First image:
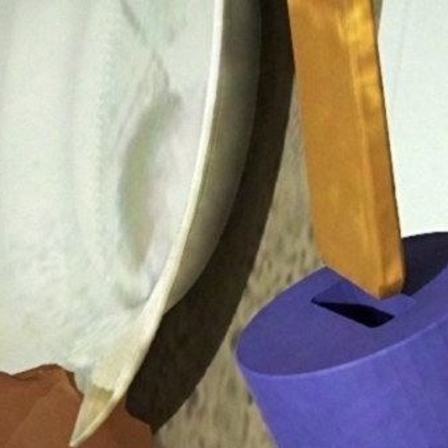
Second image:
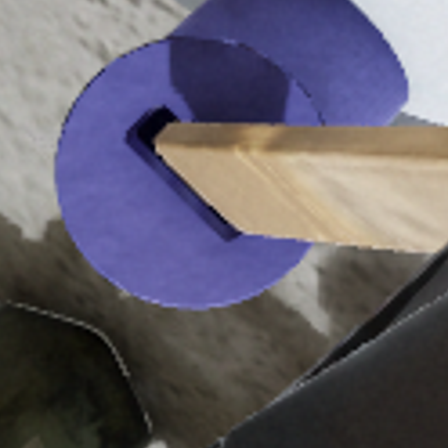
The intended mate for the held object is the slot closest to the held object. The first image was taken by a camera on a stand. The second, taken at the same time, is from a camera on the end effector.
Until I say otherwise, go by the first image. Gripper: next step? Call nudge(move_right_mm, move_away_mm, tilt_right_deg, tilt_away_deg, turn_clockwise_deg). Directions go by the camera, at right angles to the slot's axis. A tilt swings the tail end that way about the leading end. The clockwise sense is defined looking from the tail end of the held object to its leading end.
nudge(-1.4, 1.4, -15, 6, 1)
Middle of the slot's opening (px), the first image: (363, 301)
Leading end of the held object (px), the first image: (362, 278)
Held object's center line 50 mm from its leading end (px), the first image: (329, 14)
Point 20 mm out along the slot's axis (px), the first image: (320, 203)
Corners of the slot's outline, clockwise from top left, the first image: (307, 300), (352, 274), (421, 301), (374, 329)
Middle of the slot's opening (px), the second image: (193, 172)
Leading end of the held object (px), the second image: (204, 177)
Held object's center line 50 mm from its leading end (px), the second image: (292, 184)
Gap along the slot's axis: 4.5 mm
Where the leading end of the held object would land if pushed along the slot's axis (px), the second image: (204, 176)
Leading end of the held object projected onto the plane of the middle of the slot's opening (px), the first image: (371, 300)
